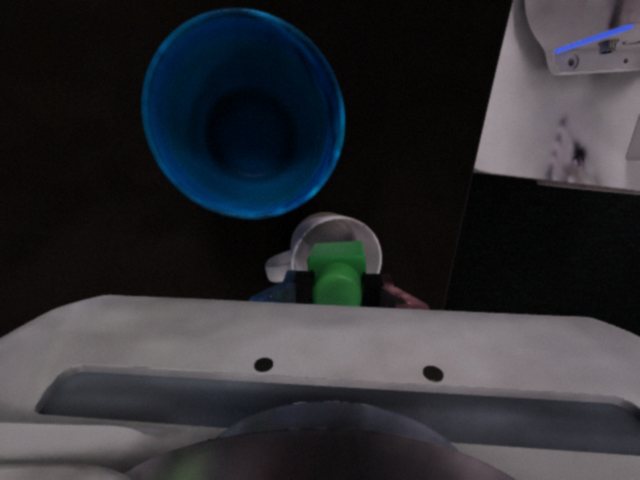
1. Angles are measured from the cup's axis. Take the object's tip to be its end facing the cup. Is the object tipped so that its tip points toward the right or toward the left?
Its tip points toward the right.

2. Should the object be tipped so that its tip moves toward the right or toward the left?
Its tip should move toward the left.

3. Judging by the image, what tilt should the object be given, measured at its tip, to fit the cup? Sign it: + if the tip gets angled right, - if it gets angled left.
-16°

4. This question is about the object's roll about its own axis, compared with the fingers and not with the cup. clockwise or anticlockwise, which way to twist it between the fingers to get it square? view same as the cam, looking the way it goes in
clockwise

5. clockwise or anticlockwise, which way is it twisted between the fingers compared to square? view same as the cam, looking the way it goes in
anticlockwise

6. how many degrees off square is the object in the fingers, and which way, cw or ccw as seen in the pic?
6° ccw
